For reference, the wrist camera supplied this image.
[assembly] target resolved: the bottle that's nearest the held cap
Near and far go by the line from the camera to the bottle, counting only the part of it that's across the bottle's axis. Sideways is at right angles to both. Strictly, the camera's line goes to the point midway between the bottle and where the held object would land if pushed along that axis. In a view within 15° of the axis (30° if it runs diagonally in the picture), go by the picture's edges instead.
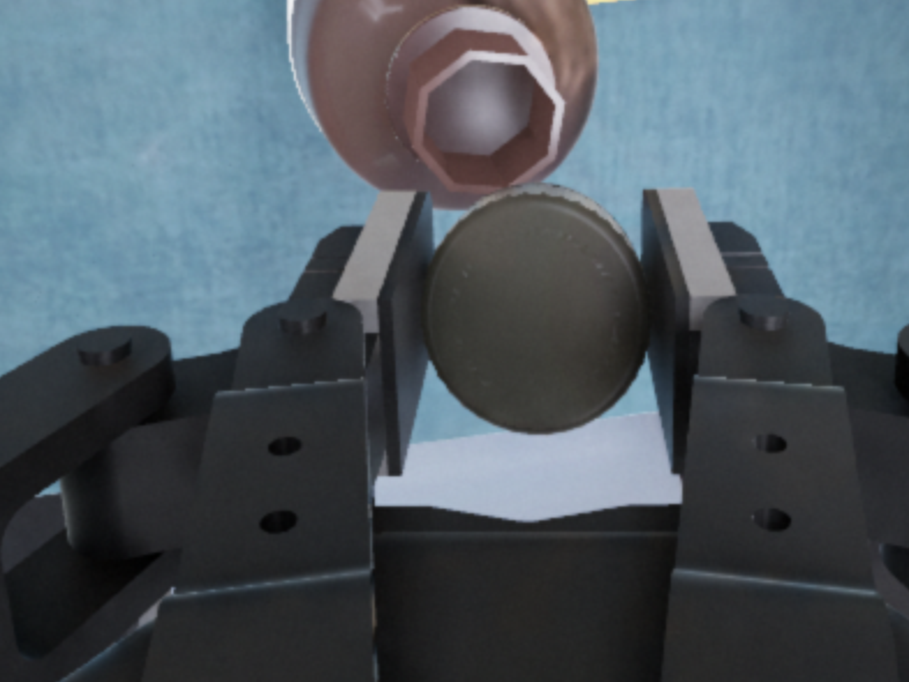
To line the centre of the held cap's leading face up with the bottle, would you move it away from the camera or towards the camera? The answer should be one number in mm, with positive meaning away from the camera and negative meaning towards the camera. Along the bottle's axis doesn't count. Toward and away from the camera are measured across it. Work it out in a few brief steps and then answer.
Leading end at (538, 291), bottle at (489, 124)
Gap along the axis ≈ 27.9 mm
Pushed straight on, it lands at (501, 217)
Its miss has a component of 86.9 px away from the camera
Scale that way ≈ 5.72 px/mm
Offset = 86.9 / 5.72 = 15.2 mm
Final answer: -15.2
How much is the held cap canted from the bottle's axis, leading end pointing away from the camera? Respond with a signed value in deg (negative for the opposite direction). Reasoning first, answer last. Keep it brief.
Leading end at (538, 291)
10 mm back along its center line: (537, 303)
If it were straight, that would be at (555, 324)
The difference has a component of 24.7 px towards the camera
At about 6.66 px/mm, that's 24.7 / 6.66 = 3.7 mm
Its back end leans asin(3.7 / 10) = 22° that way, so its leading end points away from the camera
Final answer: +22
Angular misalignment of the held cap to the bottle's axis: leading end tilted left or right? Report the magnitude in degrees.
4° right
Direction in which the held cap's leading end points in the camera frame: [0.03, 0.01, 1.00]
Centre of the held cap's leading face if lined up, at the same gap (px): (526, 185)
